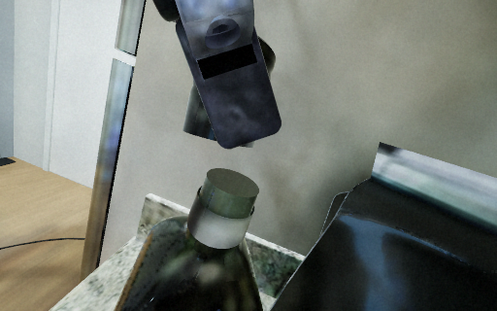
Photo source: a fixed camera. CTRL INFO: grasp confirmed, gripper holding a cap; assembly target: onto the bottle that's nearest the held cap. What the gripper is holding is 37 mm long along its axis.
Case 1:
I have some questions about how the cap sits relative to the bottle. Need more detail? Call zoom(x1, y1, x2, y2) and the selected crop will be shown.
zoom(140, 80, 320, 260)
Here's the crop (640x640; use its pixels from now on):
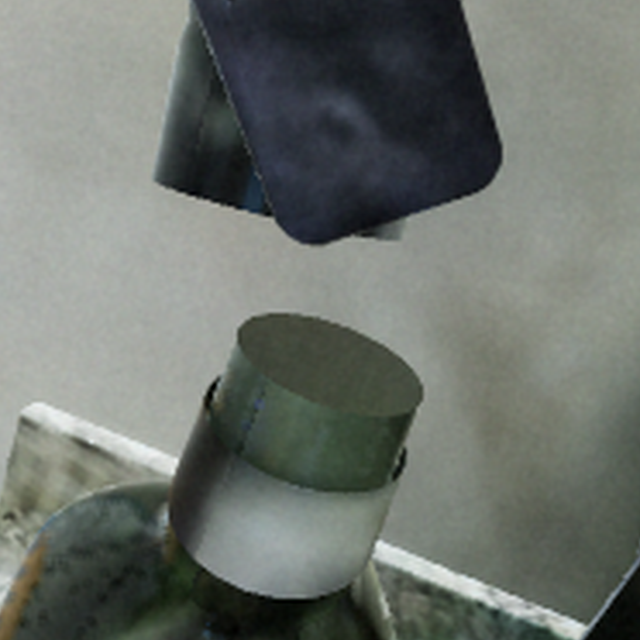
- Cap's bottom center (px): (282, 208)
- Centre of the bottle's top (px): (333, 358)
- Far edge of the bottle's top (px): (338, 323)
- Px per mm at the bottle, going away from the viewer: 3.0
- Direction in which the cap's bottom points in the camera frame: [-0.25, 0.96, 0.13]
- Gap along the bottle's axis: 18.6 mm
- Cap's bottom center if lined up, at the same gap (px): (379, 237)
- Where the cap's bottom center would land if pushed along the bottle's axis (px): (239, 339)

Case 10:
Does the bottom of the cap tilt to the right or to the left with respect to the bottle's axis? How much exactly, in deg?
6° right

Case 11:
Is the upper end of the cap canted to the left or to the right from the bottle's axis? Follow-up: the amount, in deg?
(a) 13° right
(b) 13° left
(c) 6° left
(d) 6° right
c

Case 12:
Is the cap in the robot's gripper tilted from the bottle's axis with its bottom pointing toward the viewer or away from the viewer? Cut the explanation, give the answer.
Toward
